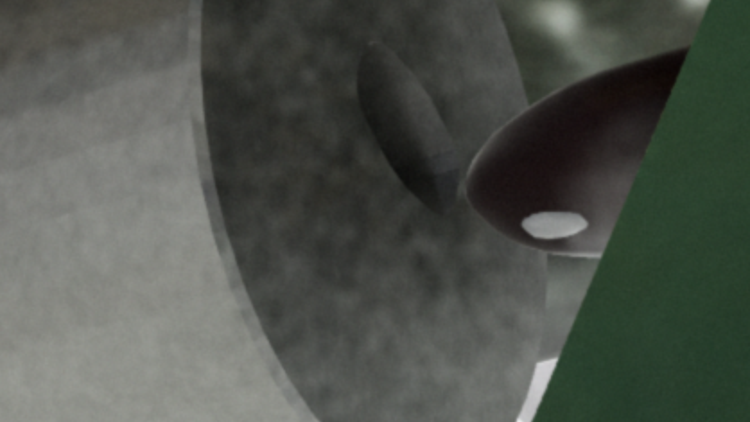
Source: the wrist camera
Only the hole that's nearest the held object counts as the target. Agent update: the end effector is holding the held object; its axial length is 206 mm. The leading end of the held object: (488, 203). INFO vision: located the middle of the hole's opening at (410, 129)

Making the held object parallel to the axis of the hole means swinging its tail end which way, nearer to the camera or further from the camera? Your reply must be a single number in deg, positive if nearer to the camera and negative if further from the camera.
-20
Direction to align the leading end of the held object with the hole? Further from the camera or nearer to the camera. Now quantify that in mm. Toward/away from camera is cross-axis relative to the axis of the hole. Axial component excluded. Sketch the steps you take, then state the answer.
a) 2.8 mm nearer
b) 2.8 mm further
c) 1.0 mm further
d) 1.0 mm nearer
Leading end at (488, 203), hole at (410, 129)
Gap along the axis ≈ 4.5 mm
Pushed straight in, it lands at (444, 215)
Its miss has a component of 14.2 px further from the camera
Scale that way ≈ 5.01 px/mm
Offset = 14.2 / 5.01 = 2.8 mm
So: a
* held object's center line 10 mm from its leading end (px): (571, 183)
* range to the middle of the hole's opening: 11.9 cm
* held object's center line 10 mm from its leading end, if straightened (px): (589, 176)
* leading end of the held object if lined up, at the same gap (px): (455, 116)
